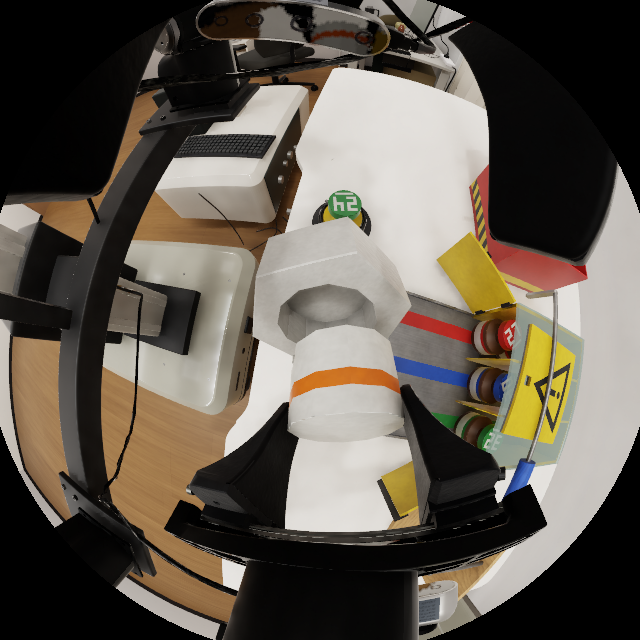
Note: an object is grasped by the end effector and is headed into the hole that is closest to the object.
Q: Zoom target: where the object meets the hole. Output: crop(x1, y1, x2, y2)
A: crop(180, 200, 440, 460)
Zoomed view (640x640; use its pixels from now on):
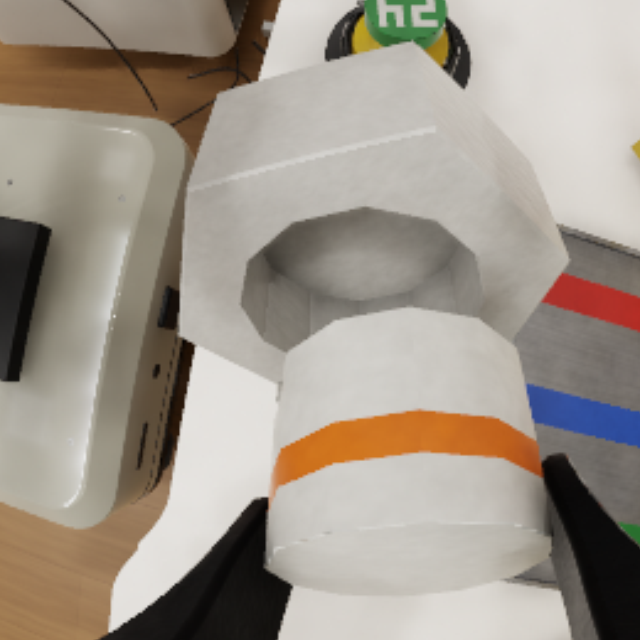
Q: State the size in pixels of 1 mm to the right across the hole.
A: 3.8
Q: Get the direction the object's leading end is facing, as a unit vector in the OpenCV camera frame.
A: [0.00, -0.75, 0.67]
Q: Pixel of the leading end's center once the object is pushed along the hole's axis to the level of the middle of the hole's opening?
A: x=395, y=328
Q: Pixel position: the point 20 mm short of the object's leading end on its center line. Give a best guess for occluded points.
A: x=404, y=455
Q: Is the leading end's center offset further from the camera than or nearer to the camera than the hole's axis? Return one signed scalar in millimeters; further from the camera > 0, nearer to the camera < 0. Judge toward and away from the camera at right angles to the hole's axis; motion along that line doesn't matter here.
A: 12.1
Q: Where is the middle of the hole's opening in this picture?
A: x=363, y=302
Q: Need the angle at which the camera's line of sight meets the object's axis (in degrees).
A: 58°
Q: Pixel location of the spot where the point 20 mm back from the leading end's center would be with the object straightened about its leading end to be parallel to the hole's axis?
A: x=404, y=455
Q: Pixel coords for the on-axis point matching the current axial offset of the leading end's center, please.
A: x=365, y=362
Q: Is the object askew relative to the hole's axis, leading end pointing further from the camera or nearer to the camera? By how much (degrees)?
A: further, 1°
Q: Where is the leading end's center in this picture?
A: x=399, y=386
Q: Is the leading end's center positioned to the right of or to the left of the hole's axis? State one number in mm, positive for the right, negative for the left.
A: 8.2
